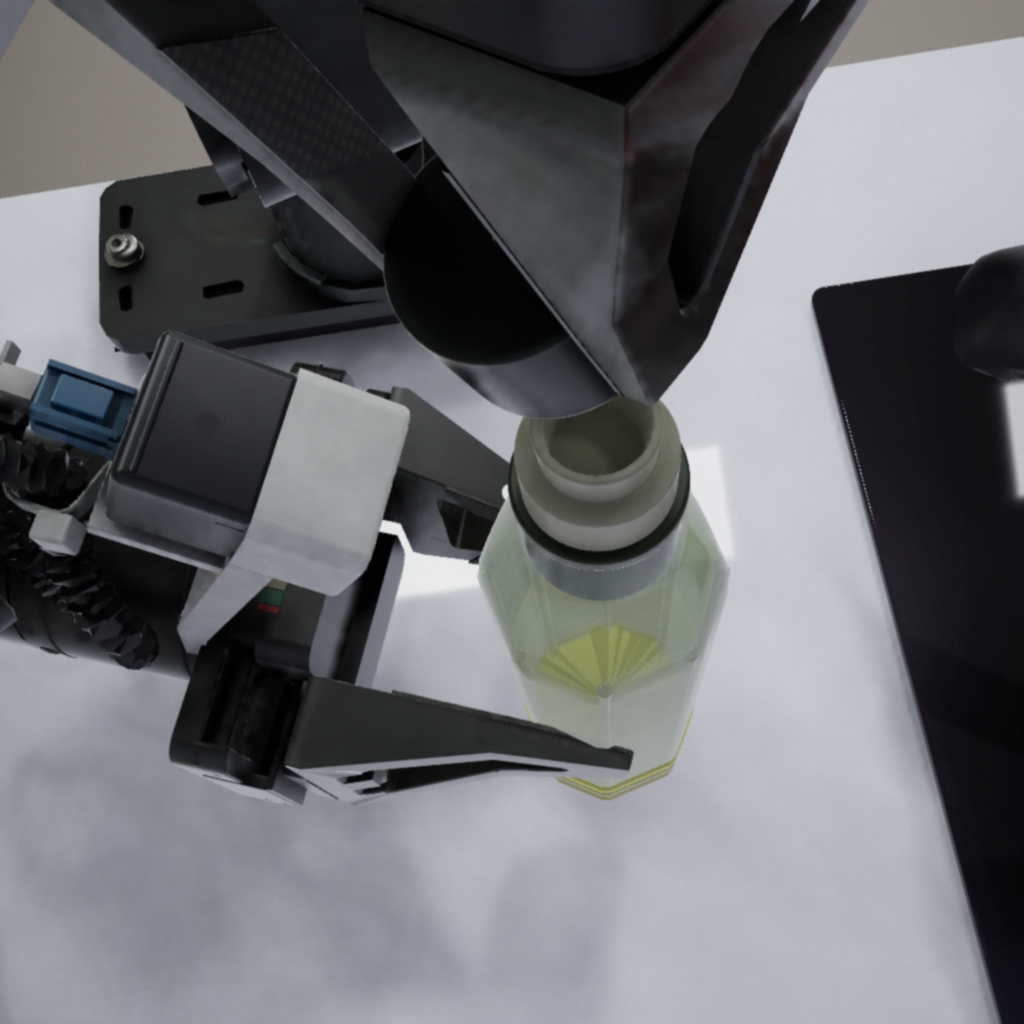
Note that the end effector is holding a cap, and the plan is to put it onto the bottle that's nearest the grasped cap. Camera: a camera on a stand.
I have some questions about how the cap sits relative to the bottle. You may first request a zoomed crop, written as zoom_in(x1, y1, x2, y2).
zoom_in(390, 140, 850, 600)
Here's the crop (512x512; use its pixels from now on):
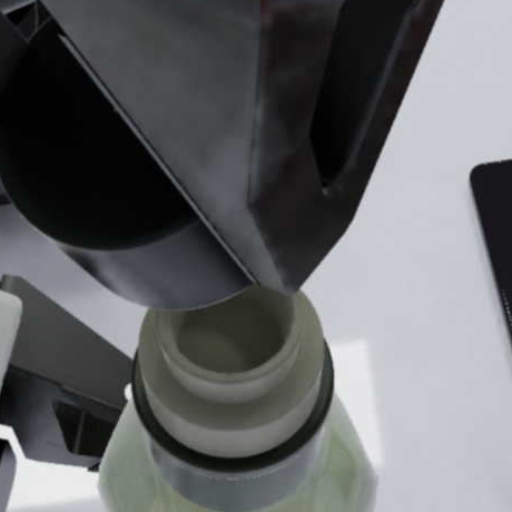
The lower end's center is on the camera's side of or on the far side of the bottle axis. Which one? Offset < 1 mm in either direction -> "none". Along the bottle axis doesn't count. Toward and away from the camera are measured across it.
far side
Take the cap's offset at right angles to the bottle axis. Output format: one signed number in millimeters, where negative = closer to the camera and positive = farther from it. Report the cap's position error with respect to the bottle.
9.3
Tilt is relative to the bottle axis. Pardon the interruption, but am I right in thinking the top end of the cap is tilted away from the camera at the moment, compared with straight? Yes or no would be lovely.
No
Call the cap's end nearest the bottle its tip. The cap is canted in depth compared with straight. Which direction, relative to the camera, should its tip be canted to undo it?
Toward the camera
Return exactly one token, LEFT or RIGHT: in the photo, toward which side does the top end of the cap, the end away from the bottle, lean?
LEFT
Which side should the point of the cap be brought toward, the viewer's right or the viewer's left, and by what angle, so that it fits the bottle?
The viewer's left, 17°
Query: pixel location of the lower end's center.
(188, 189)
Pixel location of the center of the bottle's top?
(229, 314)
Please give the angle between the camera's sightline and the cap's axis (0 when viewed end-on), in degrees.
29°
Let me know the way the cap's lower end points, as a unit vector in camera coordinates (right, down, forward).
[0.35, 0.22, 0.91]
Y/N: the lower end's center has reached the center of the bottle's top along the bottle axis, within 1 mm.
no
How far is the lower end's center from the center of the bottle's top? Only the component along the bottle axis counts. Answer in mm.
15.4 mm
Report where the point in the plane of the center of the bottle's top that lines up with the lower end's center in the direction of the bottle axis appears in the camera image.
(192, 250)
